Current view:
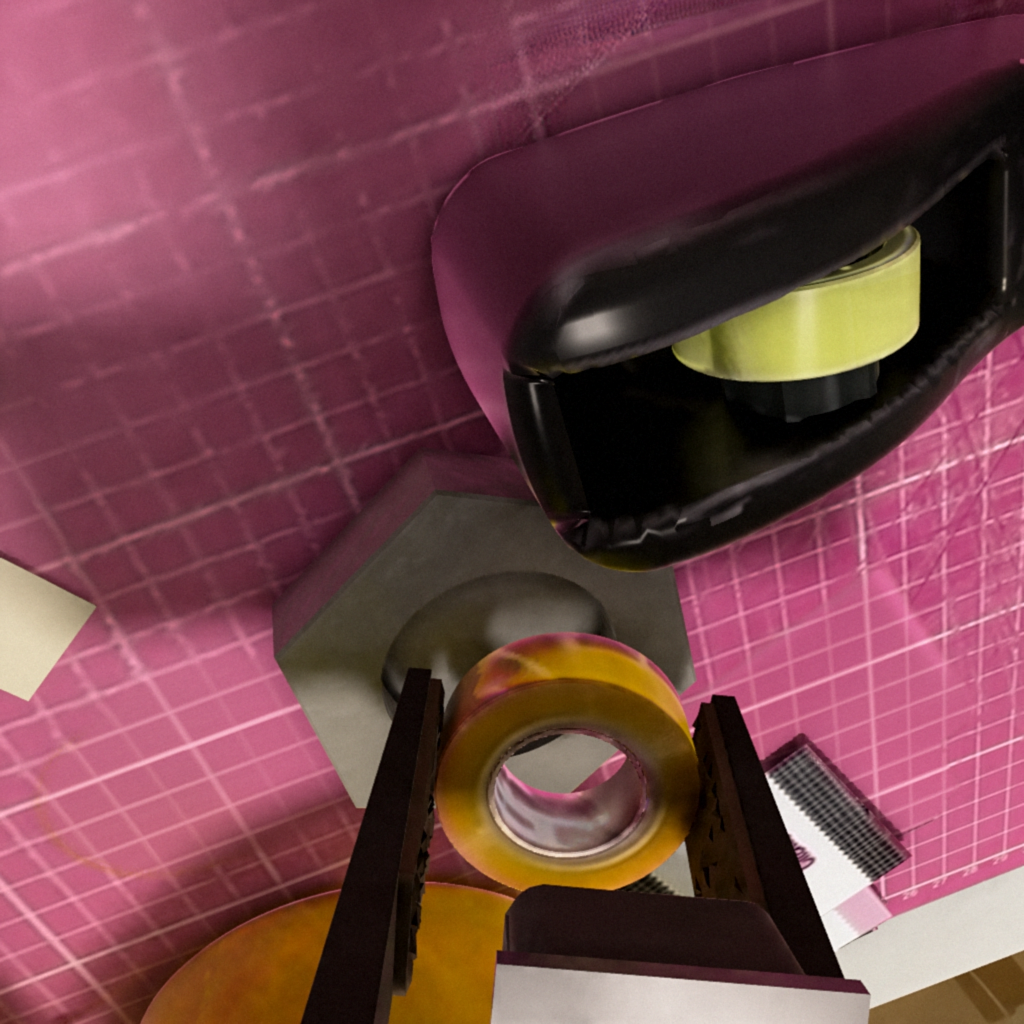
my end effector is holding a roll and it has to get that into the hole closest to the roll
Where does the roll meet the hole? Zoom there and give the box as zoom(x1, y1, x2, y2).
zoom(150, 350, 740, 940)
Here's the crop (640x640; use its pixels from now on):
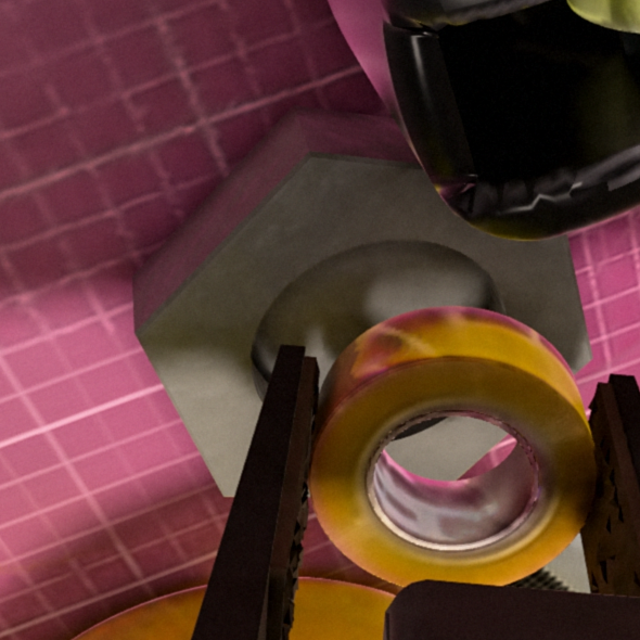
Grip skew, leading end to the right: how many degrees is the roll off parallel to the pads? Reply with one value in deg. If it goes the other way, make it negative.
0
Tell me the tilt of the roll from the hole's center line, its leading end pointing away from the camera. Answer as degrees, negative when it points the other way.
12
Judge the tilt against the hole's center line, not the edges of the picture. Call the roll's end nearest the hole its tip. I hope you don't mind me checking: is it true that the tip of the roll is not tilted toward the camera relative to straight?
Yes
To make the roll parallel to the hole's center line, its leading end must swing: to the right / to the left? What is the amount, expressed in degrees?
left, 11°
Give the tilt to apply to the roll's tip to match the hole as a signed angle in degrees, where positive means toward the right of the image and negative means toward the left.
-11°
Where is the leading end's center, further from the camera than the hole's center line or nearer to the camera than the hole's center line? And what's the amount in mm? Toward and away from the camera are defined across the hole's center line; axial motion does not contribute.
further, 4 mm
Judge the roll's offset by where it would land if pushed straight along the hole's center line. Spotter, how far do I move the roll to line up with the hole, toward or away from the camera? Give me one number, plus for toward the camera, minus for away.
+4 mm
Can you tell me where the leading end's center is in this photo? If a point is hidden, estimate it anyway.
[448, 421]
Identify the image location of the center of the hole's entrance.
[381, 348]
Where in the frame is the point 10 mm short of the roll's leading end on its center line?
[451, 458]
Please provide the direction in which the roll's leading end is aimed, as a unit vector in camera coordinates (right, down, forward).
[0.01, -0.38, 0.92]
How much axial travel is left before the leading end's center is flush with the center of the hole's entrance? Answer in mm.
18 mm
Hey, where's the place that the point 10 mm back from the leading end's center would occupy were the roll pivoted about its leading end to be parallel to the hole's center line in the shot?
[466, 464]
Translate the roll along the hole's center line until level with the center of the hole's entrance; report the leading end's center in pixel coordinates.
[421, 352]
